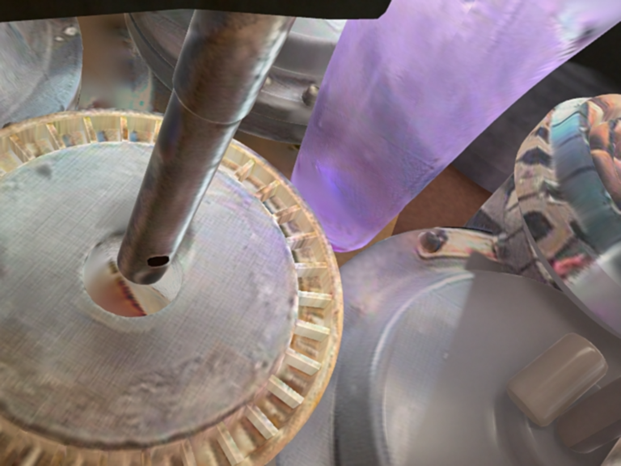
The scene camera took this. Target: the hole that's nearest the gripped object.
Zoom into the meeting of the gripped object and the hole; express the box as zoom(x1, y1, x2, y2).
zoom(40, 180, 270, 410)
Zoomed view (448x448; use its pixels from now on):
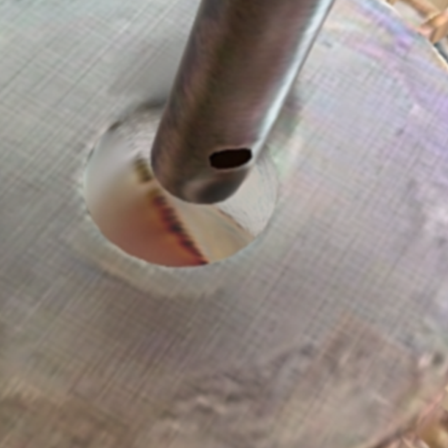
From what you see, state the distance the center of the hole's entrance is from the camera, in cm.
17.2 cm
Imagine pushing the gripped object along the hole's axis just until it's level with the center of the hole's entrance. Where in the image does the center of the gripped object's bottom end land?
[197, 180]
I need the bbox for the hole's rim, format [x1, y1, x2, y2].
[83, 102, 278, 267]
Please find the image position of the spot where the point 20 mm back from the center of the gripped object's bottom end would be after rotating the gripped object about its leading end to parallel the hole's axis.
[210, 85]
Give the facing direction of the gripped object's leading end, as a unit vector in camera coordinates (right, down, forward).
[-0.41, 0.51, 0.76]
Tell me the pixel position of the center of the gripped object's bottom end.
[200, 161]
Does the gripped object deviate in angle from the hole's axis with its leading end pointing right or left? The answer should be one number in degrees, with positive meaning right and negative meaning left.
-7
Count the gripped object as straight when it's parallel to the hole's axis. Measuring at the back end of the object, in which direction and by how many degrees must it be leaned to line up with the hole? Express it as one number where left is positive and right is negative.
+7°
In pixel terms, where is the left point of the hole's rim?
[83, 171]
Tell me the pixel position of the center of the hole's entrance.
[183, 181]
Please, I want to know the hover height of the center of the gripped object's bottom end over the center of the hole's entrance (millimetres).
6
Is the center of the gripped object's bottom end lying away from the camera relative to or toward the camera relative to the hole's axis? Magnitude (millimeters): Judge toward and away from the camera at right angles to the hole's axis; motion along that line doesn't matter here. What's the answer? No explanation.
0 mm
